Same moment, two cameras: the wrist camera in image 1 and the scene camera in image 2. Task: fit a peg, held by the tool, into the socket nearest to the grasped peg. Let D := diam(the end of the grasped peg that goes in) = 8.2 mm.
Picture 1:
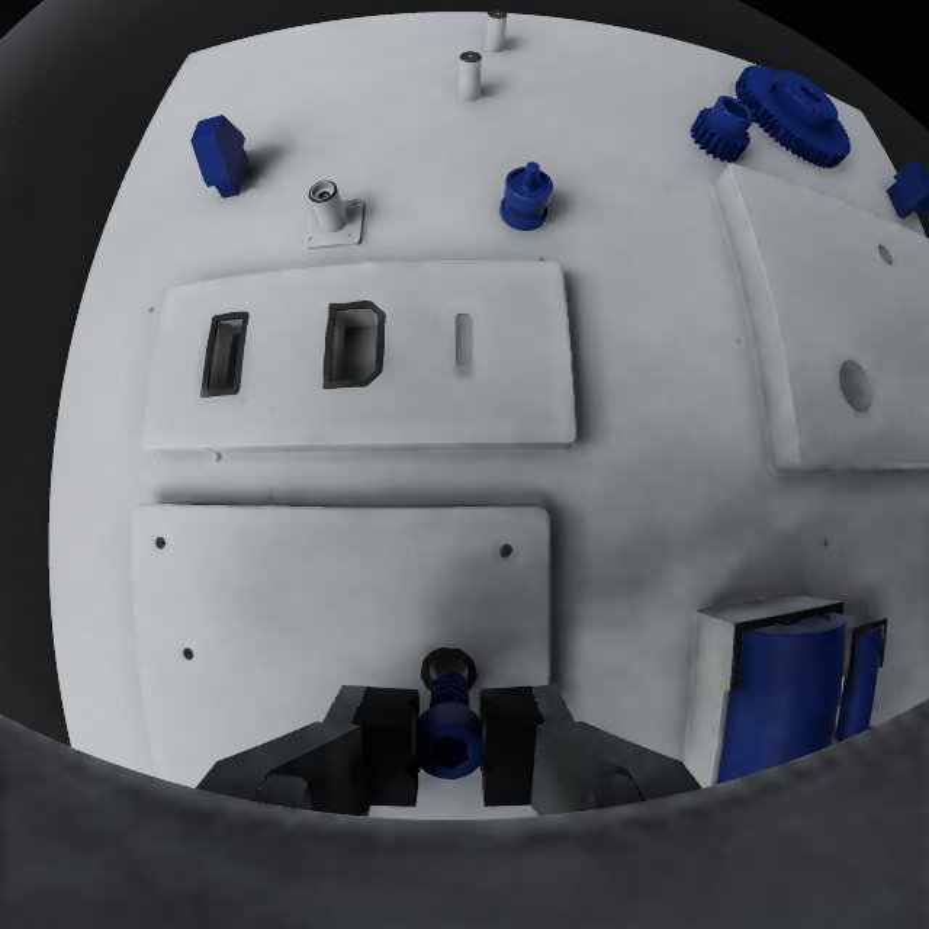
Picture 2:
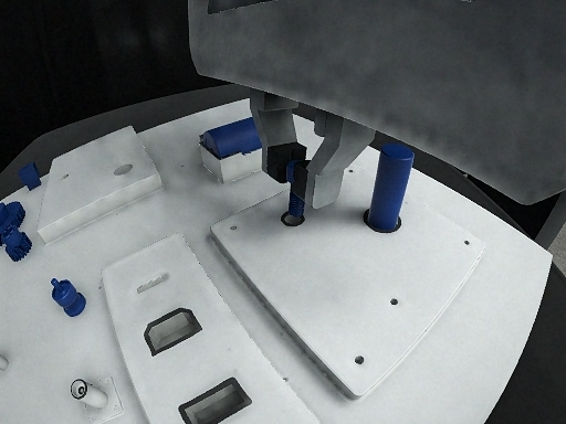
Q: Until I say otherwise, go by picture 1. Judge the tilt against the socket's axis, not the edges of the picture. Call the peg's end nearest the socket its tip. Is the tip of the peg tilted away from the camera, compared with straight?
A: No

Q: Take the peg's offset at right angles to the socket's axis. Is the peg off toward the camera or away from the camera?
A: away from the camera
